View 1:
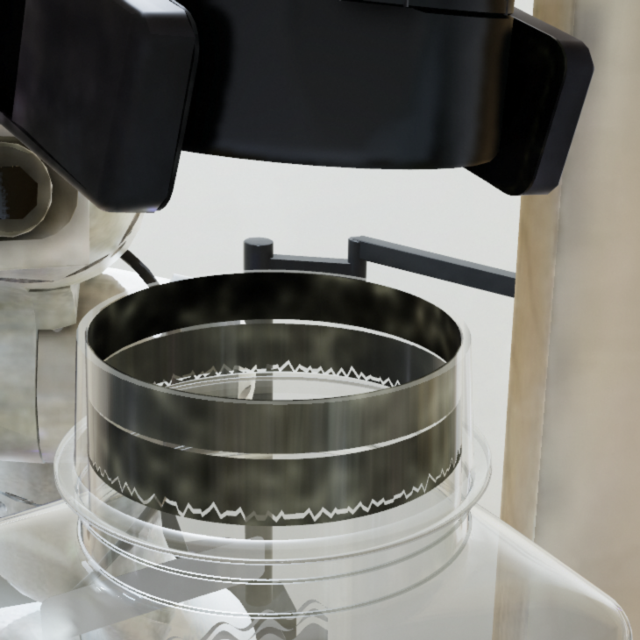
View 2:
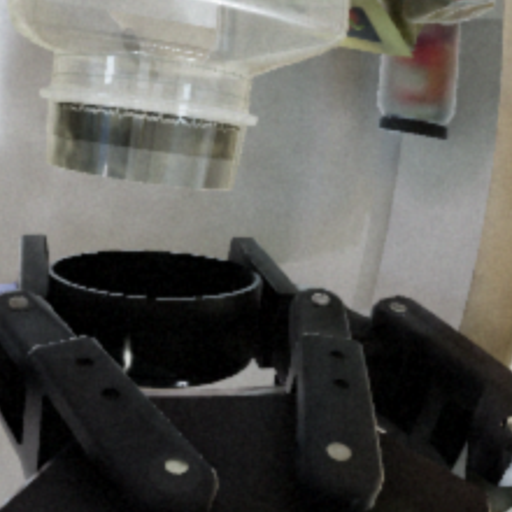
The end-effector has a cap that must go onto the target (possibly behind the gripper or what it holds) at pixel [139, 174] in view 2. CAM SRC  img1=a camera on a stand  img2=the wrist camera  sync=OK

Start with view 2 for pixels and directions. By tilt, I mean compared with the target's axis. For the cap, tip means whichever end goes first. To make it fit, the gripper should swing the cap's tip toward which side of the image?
Right

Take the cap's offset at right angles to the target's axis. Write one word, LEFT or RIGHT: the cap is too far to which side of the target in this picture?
RIGHT

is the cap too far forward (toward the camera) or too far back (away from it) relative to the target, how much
too far forward, 6.1 mm

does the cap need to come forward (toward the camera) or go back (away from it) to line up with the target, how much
back, 6.1 mm

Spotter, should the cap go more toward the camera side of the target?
No
